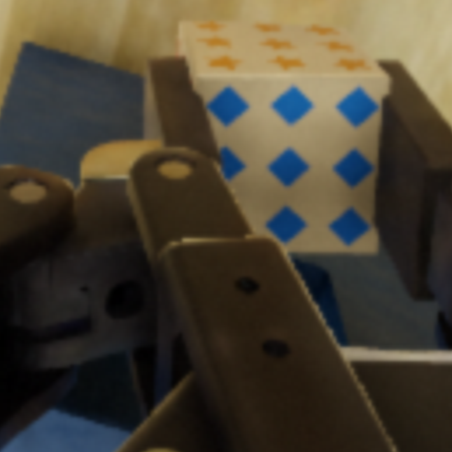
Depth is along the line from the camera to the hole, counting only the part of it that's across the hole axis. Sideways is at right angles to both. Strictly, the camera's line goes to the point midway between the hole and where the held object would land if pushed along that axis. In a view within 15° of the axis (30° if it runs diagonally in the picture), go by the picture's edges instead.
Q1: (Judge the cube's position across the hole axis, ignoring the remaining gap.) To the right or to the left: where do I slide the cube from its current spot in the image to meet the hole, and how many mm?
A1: To the right, 3.8 mm
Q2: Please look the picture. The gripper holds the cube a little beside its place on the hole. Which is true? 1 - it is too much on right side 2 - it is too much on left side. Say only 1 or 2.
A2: 2
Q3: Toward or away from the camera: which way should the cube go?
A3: Toward the camera
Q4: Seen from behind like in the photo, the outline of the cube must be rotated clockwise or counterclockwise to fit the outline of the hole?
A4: clockwise
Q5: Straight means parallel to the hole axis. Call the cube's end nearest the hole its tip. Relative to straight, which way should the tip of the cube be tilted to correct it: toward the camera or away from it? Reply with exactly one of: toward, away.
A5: away
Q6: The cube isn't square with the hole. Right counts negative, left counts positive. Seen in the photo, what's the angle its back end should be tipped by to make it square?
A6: -16°
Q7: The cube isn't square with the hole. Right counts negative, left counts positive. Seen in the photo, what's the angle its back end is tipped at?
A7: 16°
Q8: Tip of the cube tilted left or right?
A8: Right
